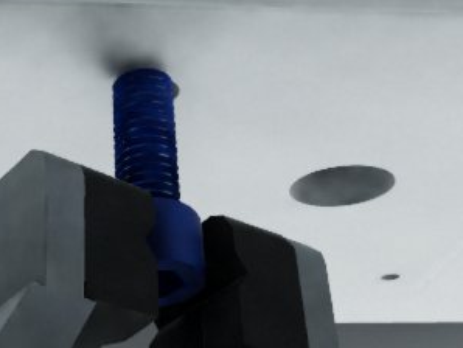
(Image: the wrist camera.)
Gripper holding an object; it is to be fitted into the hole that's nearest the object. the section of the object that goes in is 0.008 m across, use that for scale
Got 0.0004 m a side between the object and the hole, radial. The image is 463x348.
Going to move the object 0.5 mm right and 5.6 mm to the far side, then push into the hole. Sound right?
No. Tilt the object's tail end 8° to the far side, pivoting on its leading end. Then make that move, and guide it straight in.
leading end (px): (142, 84)
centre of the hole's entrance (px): (146, 93)
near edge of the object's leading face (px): (141, 66)
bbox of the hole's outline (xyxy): [114, 78, 178, 107]
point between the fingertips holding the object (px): (149, 211)
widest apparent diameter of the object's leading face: 61 px
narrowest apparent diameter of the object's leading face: 35 px
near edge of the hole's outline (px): (145, 78)
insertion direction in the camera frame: [-0.04, -0.81, 0.58]
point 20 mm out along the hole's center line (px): (156, 234)
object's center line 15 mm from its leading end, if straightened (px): (149, 191)
